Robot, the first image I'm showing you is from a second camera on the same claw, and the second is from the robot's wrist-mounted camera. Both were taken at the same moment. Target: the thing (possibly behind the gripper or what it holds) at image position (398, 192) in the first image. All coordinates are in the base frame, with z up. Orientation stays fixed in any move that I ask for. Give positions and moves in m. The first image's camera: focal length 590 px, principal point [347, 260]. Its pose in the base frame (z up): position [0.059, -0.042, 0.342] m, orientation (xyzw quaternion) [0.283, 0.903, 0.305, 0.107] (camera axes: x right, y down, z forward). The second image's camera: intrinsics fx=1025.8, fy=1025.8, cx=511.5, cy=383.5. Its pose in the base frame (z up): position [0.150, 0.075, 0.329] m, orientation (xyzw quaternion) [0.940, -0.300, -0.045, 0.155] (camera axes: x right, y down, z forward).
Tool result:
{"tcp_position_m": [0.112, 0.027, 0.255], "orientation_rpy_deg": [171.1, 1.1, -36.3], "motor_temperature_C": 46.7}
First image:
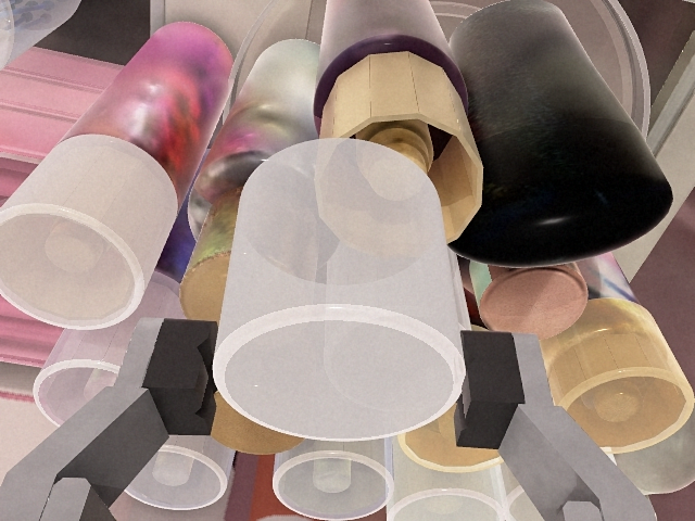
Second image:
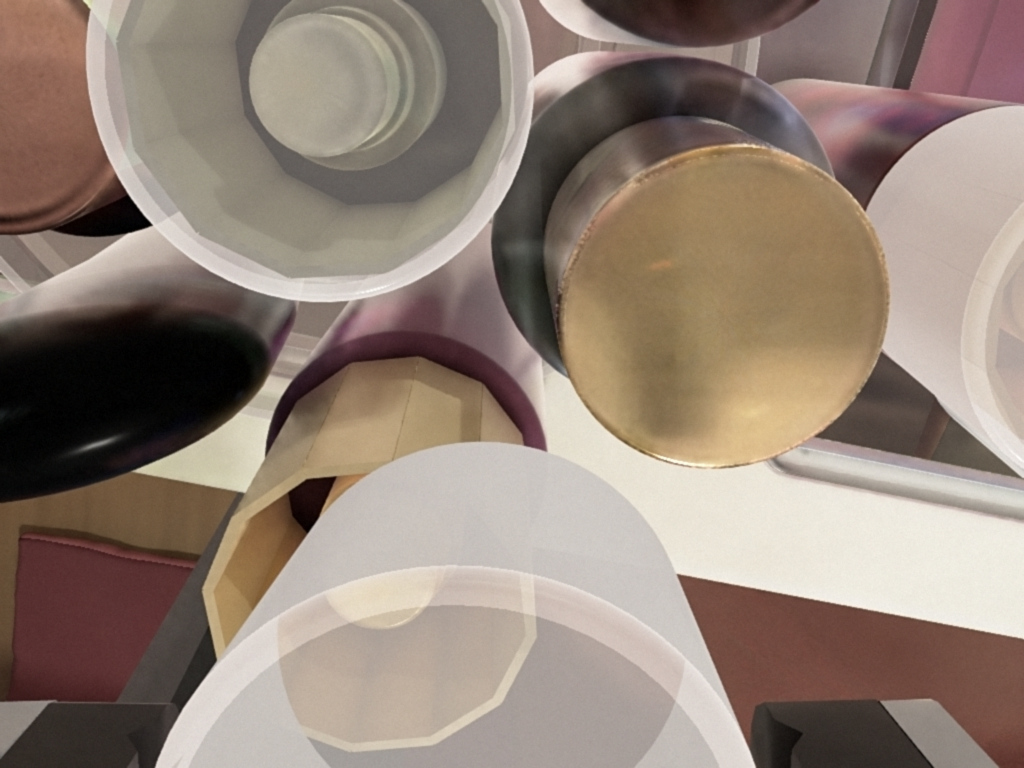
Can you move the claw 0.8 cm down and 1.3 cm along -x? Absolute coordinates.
[0.099, 0.027, 0.247]

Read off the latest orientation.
[171.1, 1.1, -36.3]

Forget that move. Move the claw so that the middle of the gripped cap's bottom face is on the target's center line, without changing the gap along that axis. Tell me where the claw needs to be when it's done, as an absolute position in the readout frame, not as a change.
[0.099, 0.034, 0.255]
